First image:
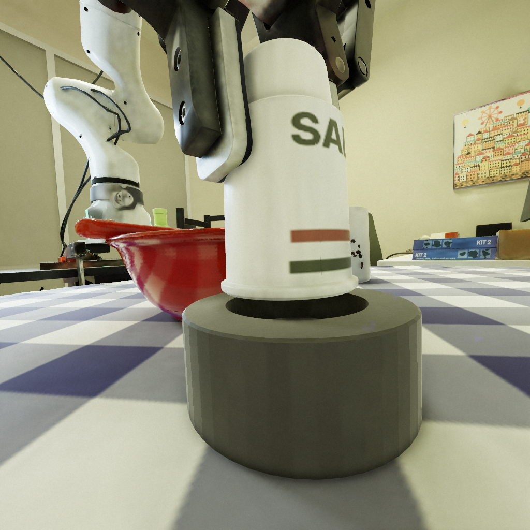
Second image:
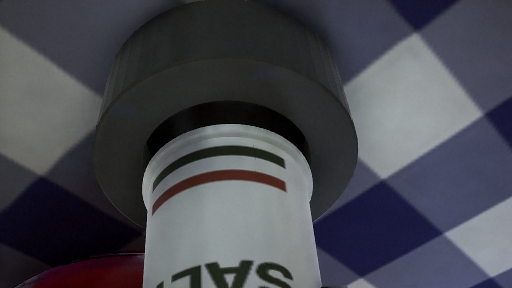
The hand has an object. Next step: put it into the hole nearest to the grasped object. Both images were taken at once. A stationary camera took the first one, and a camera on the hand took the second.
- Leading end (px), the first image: (288, 287)
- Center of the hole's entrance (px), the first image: (294, 300)
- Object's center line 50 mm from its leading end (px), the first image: (282, 137)
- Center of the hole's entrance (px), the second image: (227, 167)
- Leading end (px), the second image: (228, 185)
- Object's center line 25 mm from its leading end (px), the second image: (231, 261)
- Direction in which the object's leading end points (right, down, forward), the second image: [-0.07, -0.66, 0.75]
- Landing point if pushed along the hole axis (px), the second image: (227, 174)
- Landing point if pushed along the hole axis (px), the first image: (288, 299)
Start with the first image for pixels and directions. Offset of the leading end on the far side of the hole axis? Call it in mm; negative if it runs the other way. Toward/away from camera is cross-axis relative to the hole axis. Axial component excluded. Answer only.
2
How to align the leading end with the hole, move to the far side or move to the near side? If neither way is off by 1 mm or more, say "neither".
Near side
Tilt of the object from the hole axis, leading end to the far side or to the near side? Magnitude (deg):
Far side, 1 degree
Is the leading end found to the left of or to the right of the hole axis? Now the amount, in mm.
Left, 2 mm
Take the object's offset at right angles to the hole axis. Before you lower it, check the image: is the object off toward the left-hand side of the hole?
Yes
